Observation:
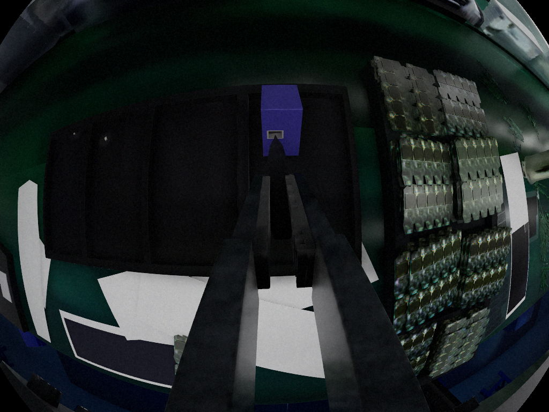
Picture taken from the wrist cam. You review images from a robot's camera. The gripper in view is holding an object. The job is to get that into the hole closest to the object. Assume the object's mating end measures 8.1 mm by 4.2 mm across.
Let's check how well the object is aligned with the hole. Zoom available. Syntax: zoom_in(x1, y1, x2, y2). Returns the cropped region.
zoom_in(220, 90, 320, 190)
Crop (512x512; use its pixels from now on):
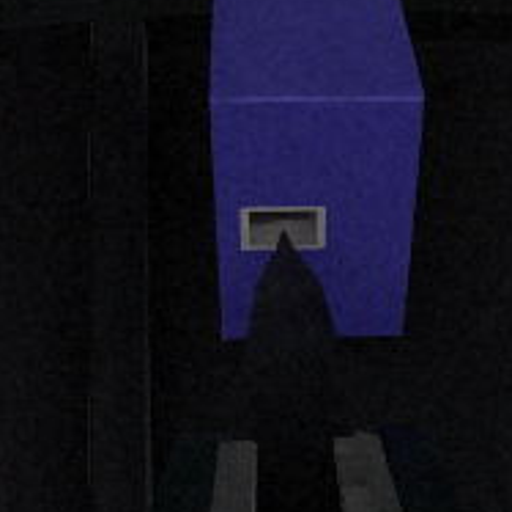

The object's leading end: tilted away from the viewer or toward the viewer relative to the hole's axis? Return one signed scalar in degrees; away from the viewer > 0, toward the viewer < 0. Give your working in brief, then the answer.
If it were straight, the object would be seen about 38° from end-on
It's seen about 14° from end-on
Its tail end leans 38 - 14 = 24° toward the viewer, so its leading end points away from the viewer
Answer: 24

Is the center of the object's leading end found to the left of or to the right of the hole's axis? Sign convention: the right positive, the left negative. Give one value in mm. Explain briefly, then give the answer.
Leading end at (284, 236), hole at (282, 228)
Gap along the axis ≈ 5.7 mm
Pushed straight in, it lands at (282, 214)
Its miss has a component of 0.8 px to the right
Scale that way ≈ 6.38 px/mm
Offset = 0.8 / 6.38 = 0.1 mm
Answer: 0.1

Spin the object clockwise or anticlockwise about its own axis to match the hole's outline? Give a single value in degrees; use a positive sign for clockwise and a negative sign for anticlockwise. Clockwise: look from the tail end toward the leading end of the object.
1

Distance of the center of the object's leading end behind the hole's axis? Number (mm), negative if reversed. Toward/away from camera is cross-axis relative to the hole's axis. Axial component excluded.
-2.8

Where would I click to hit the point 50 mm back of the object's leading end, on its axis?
(286, 341)

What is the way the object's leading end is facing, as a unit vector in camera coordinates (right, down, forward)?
[0.00, -0.53, 0.85]

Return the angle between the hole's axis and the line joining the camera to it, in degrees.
37 degrees

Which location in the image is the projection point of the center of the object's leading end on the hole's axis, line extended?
(283, 250)

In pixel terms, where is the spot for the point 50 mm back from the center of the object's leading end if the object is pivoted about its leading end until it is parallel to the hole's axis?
(296, 490)
